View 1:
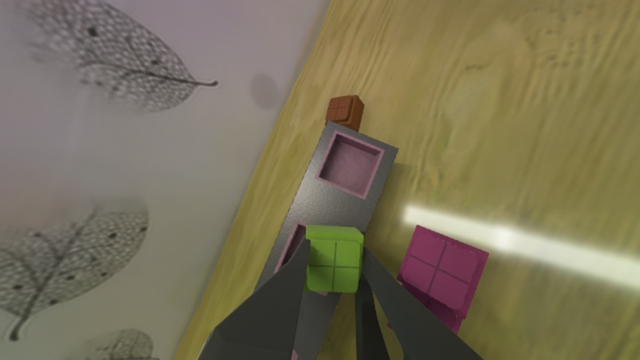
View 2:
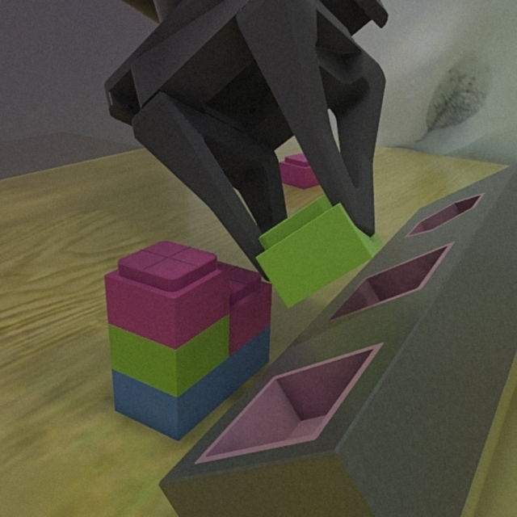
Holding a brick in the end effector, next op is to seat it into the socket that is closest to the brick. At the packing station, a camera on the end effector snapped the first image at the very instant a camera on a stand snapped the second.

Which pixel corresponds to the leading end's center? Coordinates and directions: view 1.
(329, 250)

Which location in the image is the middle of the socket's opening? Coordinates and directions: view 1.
(311, 257)

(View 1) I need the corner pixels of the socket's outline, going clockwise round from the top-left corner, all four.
(298, 223), (344, 243), (324, 292), (277, 271)

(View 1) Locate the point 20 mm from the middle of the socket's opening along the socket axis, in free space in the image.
(309, 266)

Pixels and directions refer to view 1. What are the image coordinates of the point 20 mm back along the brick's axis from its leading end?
(333, 263)

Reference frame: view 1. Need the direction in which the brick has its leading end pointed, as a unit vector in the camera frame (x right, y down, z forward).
[-0.05, 0.01, 1.00]

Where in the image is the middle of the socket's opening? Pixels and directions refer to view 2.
(388, 282)

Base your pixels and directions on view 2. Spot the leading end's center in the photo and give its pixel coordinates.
(337, 274)

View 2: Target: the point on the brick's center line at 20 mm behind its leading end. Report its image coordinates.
(305, 223)

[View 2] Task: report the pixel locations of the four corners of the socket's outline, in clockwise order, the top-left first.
(366, 278), (448, 245), (417, 288), (327, 321)

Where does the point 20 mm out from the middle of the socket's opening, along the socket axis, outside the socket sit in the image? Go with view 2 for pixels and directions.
(359, 232)

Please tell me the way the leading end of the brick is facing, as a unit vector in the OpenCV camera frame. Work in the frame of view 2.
[0.53, 0.85, -0.03]

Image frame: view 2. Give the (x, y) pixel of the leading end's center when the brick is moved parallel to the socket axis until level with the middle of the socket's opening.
(355, 305)

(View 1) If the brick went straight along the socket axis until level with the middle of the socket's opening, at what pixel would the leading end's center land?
(328, 246)

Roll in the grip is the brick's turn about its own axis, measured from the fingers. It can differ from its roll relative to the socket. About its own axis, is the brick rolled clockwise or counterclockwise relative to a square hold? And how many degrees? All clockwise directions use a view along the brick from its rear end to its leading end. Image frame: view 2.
counterclockwise, 9 degrees

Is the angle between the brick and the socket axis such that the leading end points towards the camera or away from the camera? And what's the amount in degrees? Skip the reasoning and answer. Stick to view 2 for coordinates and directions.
towards, 6 degrees

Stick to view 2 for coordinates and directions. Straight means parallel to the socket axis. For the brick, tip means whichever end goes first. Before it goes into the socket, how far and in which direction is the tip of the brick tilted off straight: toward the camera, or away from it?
6° toward the camera

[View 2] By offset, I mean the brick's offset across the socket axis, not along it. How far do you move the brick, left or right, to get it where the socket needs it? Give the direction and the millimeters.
13.3 mm right

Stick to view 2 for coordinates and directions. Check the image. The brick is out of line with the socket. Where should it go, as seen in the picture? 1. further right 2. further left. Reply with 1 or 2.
1

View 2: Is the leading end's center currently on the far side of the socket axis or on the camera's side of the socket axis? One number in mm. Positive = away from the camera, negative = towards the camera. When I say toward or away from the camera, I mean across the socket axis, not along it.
-5.1

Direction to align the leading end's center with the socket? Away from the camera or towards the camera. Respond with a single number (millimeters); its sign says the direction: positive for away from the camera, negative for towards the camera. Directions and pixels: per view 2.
5.1

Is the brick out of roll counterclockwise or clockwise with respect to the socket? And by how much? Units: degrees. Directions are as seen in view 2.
counterclockwise, 19 degrees

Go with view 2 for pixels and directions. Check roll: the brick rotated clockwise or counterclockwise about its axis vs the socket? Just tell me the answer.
counterclockwise

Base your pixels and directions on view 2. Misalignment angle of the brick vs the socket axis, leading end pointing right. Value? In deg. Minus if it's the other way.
2

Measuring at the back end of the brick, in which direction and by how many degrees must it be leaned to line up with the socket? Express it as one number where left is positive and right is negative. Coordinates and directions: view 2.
-2°
